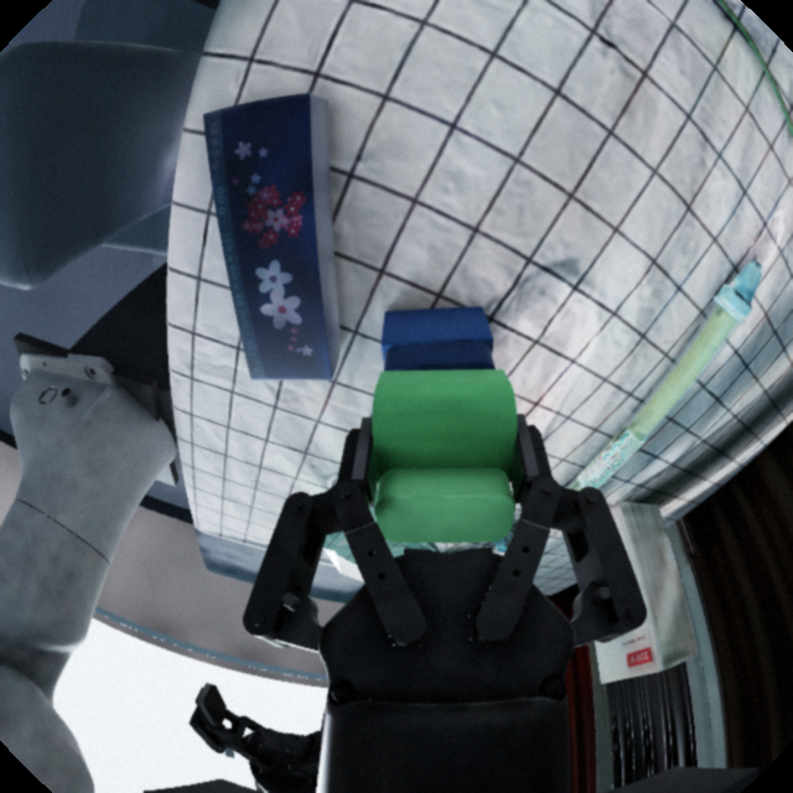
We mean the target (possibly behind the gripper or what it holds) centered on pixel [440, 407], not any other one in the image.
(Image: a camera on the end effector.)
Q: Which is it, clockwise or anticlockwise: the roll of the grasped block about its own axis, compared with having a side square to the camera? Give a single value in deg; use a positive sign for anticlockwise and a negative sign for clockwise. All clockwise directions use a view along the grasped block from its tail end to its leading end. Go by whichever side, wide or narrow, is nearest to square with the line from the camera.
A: -3
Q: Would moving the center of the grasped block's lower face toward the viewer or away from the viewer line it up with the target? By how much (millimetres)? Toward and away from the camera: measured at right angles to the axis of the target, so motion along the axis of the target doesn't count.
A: 0.9 mm toward
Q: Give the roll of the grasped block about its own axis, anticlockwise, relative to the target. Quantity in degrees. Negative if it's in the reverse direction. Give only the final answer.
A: -1
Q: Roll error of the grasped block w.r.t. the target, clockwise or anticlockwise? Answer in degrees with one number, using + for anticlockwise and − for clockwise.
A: -1
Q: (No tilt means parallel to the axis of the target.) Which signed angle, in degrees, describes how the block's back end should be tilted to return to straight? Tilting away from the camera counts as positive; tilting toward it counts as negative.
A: +18°
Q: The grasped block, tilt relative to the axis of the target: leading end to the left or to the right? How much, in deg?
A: 1° right
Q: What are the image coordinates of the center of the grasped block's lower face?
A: [442, 424]
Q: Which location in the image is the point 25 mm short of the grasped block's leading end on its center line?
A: [444, 450]
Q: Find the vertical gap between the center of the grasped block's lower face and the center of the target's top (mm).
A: 12.7
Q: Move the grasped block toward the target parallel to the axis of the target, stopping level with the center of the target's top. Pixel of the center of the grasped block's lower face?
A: [441, 408]
